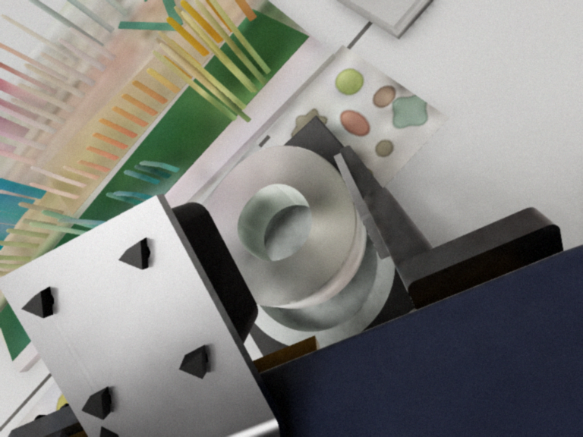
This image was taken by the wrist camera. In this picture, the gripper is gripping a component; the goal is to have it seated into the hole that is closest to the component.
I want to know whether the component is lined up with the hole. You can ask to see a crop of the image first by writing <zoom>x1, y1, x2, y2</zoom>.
<zoom>90, 50, 410, 370</zoom>
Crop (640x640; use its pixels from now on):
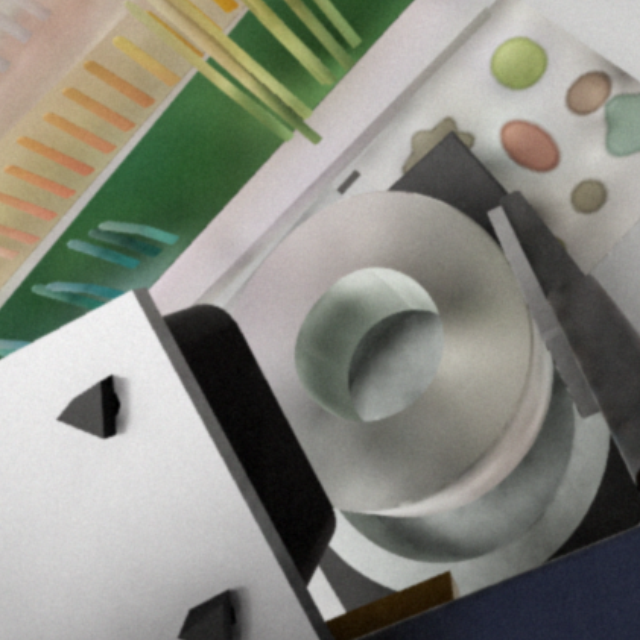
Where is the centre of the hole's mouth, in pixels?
(434, 420)
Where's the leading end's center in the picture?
(411, 373)
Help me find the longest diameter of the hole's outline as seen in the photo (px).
278 px
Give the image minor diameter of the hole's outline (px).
260 px
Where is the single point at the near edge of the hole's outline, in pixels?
(569, 460)
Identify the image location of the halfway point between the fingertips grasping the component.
(358, 317)
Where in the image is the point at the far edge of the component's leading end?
(292, 340)
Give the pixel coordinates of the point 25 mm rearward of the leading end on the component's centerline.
(374, 348)
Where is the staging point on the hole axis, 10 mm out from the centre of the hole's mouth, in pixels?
(419, 416)
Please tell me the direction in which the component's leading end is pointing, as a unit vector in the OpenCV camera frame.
[0.31, 0.25, 0.92]
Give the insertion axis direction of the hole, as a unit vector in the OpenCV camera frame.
[0.39, 0.18, 0.91]
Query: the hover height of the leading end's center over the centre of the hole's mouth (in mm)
8.8 mm
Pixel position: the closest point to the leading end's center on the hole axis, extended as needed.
(421, 417)
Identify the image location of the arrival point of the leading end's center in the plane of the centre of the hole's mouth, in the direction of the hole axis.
(424, 378)
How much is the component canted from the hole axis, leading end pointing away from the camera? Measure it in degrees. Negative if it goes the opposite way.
+3
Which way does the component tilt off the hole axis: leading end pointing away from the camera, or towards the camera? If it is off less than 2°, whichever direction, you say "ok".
Away
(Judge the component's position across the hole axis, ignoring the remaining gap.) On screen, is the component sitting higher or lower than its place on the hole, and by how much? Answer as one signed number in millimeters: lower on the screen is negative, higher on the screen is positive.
+9.0 mm
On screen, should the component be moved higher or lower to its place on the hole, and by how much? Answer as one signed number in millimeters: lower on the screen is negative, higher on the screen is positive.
-9.0 mm
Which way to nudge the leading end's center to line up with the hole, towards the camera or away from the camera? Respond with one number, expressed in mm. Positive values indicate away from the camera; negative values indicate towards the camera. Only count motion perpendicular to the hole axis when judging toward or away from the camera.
-5.5
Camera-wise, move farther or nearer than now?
Nearer
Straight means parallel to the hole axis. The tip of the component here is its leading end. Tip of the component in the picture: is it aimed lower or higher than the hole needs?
lower
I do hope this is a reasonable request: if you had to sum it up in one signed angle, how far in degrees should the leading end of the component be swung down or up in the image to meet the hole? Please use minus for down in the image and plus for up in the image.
+5°
